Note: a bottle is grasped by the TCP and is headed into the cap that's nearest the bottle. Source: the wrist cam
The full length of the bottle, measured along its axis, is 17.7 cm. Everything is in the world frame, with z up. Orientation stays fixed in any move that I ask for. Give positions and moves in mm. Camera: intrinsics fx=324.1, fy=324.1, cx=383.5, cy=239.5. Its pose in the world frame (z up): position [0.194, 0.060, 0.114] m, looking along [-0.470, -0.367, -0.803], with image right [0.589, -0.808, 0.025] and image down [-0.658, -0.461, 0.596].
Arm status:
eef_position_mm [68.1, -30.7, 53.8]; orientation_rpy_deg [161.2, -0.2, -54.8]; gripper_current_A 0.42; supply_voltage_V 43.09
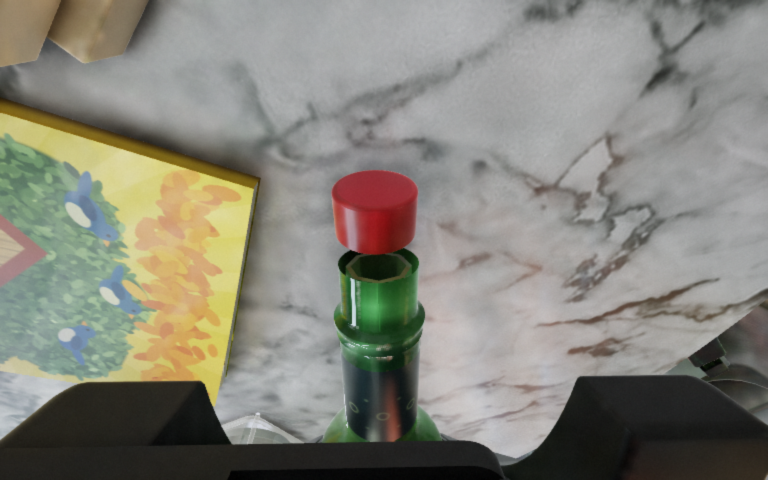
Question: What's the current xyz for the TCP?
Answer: [68.1, -30.7, 53.8]
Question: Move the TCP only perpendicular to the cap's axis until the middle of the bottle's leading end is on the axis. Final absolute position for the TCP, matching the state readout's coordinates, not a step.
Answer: [67.7, -30.2, 44.2]
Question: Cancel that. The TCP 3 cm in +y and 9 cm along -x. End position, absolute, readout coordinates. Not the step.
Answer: [-21.9, -0.7, 53.8]
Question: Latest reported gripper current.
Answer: 0.42 A
